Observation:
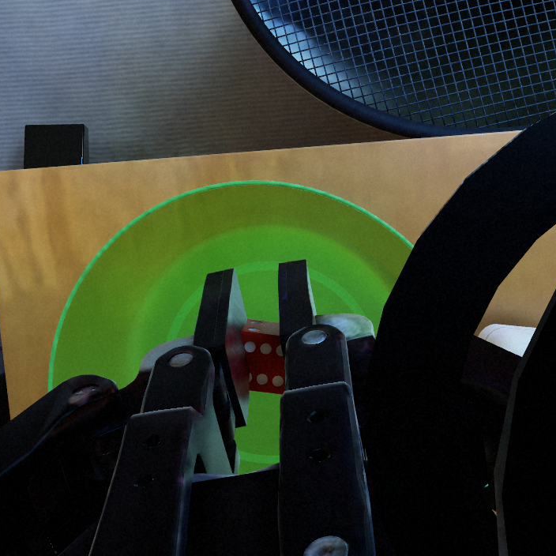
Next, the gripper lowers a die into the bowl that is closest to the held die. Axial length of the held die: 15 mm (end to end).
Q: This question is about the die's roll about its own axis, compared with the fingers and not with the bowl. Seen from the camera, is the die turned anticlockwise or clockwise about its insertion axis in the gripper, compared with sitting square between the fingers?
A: Clockwise

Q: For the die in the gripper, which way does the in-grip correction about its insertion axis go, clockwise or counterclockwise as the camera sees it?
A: counterclockwise

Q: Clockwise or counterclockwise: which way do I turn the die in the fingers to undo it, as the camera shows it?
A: counterclockwise

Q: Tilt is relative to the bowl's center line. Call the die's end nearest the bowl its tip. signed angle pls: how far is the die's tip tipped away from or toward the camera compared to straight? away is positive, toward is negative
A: -2°

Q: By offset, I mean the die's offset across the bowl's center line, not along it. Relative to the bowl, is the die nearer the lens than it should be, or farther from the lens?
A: Nearer

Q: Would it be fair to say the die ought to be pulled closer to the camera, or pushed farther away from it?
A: pushed

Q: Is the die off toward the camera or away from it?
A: toward
